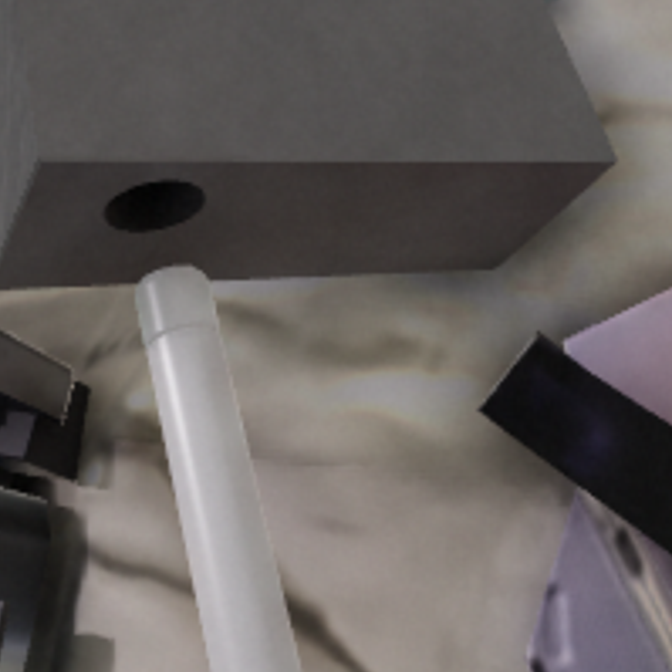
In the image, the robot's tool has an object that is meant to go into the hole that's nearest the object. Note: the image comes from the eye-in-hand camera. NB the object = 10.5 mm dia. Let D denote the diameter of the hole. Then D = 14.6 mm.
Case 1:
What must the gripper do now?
Shift the object 0.0050 m toward the viewer. Then push it straight in.
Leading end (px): (169, 277)
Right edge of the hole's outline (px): (205, 196)
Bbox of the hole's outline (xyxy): [103, 180, 205, 232]
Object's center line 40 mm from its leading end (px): (234, 574)
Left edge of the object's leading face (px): (133, 285)
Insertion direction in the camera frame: [-0.20, -0.82, 0.54]
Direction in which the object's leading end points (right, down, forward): [-0.22, -0.82, 0.52]
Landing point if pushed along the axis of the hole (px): (158, 222)
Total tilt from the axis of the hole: 1.7°
